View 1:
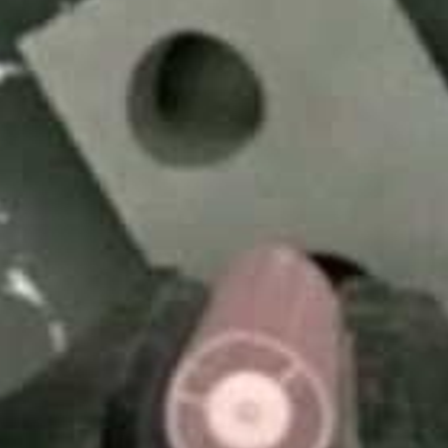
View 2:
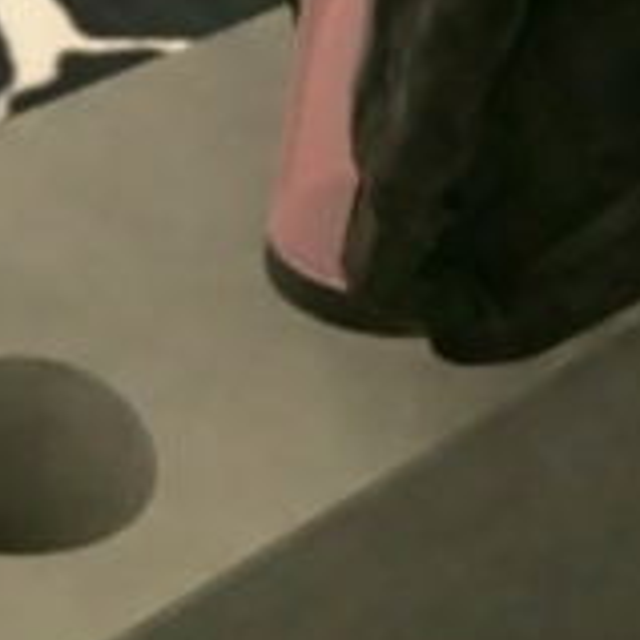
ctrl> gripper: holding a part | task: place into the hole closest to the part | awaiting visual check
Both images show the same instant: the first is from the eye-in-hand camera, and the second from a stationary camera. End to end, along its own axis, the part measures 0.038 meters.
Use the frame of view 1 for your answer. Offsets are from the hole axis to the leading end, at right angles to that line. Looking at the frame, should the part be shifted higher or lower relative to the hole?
Lower

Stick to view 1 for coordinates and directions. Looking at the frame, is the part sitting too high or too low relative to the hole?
Too high

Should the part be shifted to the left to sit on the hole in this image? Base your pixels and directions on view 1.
No

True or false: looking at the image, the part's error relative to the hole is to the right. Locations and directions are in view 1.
False

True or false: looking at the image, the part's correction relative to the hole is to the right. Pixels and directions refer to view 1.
True
